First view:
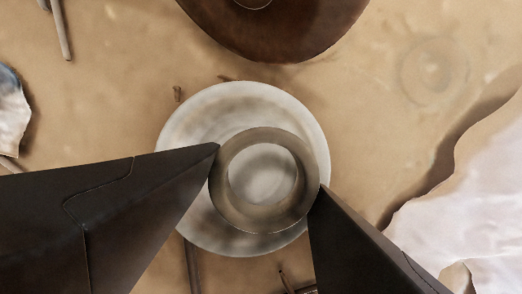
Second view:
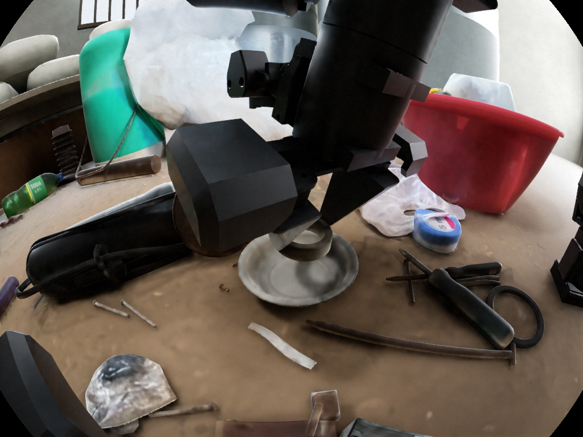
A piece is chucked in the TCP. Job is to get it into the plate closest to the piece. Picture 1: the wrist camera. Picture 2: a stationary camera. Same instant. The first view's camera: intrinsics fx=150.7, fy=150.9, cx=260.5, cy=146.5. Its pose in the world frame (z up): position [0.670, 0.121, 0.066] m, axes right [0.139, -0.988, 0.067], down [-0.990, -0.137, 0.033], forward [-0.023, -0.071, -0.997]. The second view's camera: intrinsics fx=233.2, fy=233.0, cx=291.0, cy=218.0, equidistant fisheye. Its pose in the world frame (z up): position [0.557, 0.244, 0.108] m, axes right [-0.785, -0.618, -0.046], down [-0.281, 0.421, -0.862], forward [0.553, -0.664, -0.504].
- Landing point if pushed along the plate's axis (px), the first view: (261, 169)
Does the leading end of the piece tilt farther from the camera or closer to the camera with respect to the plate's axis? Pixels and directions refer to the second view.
Farther
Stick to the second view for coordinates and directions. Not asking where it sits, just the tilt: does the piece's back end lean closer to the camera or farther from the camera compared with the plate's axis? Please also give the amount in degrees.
4 degrees closer
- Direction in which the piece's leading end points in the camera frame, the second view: [-0.07, 0.83, 0.56]
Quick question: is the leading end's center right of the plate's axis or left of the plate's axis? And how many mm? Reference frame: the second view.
4.3 mm right
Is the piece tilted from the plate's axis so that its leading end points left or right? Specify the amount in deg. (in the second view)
6 degrees left
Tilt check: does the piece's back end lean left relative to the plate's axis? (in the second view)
No
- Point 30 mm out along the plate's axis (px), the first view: (242, 185)
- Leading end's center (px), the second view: (302, 242)
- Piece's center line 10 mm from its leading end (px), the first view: (264, 180)
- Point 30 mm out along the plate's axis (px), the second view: (296, 228)
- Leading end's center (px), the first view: (262, 173)
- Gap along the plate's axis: 10.3 mm
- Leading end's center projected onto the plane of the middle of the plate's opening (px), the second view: (302, 251)
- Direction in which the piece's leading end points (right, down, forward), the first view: [-0.06, -0.16, 0.98]
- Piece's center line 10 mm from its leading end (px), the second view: (303, 233)
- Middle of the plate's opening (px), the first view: (245, 170)
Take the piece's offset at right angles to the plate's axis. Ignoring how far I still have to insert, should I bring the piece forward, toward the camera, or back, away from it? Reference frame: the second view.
I should bring it forward.
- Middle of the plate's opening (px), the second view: (297, 257)
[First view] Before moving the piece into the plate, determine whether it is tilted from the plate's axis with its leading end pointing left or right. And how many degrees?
0 degrees
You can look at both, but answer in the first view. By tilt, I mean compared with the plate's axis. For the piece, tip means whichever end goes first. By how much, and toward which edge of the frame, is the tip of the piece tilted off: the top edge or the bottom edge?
7° toward the top edge
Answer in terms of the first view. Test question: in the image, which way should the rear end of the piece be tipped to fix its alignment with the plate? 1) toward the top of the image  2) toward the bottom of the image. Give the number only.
1
